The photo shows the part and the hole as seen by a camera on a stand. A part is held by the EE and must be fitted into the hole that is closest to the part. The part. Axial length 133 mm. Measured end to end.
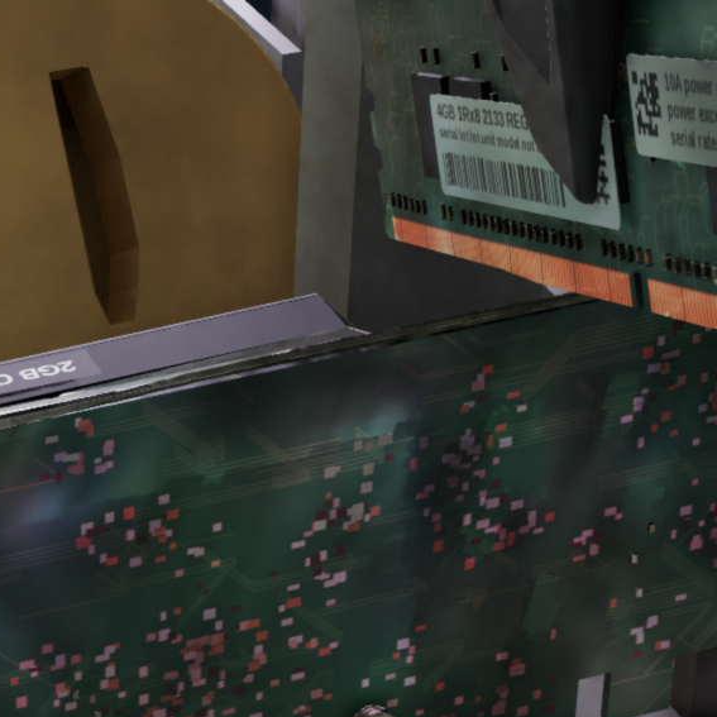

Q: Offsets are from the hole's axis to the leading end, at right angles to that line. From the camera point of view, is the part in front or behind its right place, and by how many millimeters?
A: In front, 3.2 mm

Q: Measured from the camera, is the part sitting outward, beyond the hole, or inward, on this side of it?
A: Inward

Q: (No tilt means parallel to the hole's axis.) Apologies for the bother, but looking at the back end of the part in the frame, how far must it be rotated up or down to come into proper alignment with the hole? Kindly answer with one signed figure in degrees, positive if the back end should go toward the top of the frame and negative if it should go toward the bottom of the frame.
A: +9°

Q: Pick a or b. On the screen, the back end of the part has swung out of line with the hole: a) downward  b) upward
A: a
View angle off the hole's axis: 21°
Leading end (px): (372, 101)

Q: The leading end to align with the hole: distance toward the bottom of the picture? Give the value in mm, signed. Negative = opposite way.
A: -0.3
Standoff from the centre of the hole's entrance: 96.4 mm

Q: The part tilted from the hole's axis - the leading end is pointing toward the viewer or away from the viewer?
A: Away

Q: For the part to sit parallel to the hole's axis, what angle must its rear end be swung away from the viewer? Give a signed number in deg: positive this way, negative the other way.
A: 9
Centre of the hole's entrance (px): (101, 194)
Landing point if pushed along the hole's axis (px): (81, 204)
